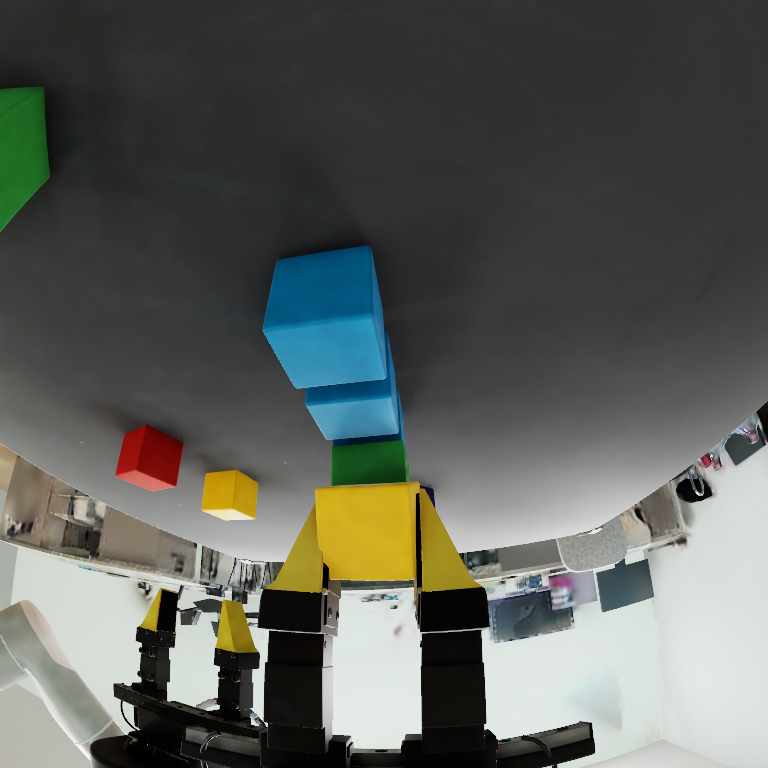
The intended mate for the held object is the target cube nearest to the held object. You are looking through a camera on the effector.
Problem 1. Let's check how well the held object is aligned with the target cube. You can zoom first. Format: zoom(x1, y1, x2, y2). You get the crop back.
zoom(230, 280, 470, 520)
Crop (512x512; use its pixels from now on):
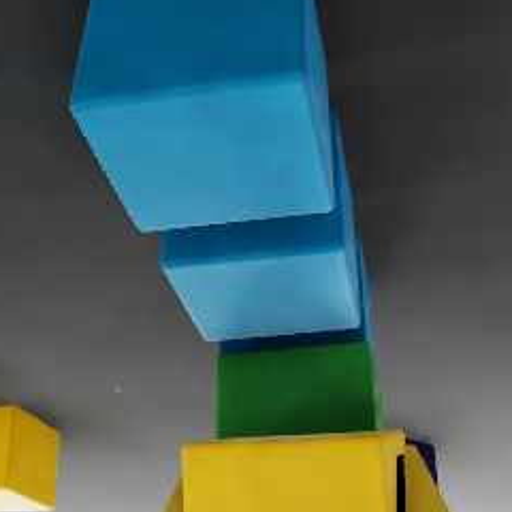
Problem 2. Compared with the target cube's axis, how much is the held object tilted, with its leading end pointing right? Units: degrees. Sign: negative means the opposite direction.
-1
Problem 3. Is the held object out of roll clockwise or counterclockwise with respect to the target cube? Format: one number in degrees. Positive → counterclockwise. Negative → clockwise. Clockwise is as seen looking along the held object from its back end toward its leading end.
5
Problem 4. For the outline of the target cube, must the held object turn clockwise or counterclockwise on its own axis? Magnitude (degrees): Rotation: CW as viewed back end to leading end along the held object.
Clockwise, 5 degrees
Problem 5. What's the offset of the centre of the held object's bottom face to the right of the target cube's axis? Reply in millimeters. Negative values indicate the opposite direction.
5.0
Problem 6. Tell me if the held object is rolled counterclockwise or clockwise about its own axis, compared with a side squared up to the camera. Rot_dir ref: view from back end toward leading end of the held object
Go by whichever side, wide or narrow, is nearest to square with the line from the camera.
Counterclockwise
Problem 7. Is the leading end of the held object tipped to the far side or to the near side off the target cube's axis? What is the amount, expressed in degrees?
Near side, 19 degrees
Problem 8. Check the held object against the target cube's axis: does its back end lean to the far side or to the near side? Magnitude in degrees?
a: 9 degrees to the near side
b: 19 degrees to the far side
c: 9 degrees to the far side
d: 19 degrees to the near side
b
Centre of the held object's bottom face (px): (301, 436)
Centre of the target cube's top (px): (267, 300)
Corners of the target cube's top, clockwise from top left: (157, 266), (345, 246), (362, 329), (204, 343)
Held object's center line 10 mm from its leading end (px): (304, 498)
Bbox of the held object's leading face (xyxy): [178, 429, 404, 443]
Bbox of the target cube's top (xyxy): [157, 246, 362, 343]
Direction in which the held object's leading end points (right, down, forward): [-0.06, -0.97, 0.23]
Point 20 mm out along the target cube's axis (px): (268, 410)
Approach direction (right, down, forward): [-0.05, -0.84, 0.54]
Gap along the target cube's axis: 24.8 mm
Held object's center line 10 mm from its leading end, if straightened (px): (303, 497)
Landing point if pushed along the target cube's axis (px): (296, 299)
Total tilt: 20 degrees
